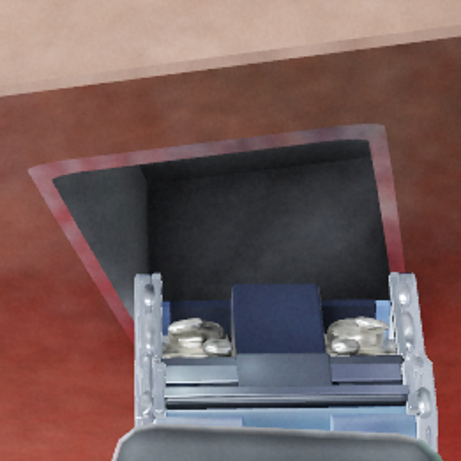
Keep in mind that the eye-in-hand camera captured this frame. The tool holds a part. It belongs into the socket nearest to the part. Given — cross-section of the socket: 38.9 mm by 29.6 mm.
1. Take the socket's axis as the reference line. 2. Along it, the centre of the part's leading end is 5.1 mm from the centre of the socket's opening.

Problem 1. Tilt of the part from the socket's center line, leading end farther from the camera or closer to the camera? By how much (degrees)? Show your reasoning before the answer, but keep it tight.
If it were straight, the part would be seen about 65° from end-on
It's seen about 61° from end-on
Its back end leans 65 - 61 = 4° closer to the camera, so its leading end points farther from the camera
Final answer: farther, 4°
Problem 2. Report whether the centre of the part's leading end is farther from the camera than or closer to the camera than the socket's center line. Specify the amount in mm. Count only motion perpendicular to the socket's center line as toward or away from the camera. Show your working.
Leading end at (267, 343), socket at (243, 258)
Gap along the axis ≈ 5.1 mm
Pushed straight in, it lands at (265, 301)
Its miss has a component of 44.4 px farther from the camera
Scale that way ≈ 4.36 px/mm
Offset = 44.4 / 4.36 = 10.2 mm
Final answer: farther, 10.2 mm
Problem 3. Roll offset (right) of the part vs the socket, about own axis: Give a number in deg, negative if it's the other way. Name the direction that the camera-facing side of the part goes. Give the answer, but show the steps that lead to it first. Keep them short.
Across its leading end, its midline runs from (138, 344) to (393, 342)
Matched to the socket, that would run from (142, 358) to (394, 328)
So it's rolled about 13° right
Final answer: 13
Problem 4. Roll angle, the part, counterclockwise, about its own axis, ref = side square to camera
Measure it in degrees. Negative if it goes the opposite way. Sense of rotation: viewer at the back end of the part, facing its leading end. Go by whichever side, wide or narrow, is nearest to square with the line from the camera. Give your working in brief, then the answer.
Across its leading end, its midline runs from (138, 344) to (393, 342)
Square to the camera, that would run from (139, 349) to (395, 336)
So it's rolled about 5° clockwise
Final answer: -5
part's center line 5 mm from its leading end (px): (269, 383)
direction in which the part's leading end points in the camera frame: [-0.06, -0.92, 0.39]
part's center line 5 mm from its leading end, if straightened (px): (269, 385)
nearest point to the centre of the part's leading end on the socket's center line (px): (245, 302)
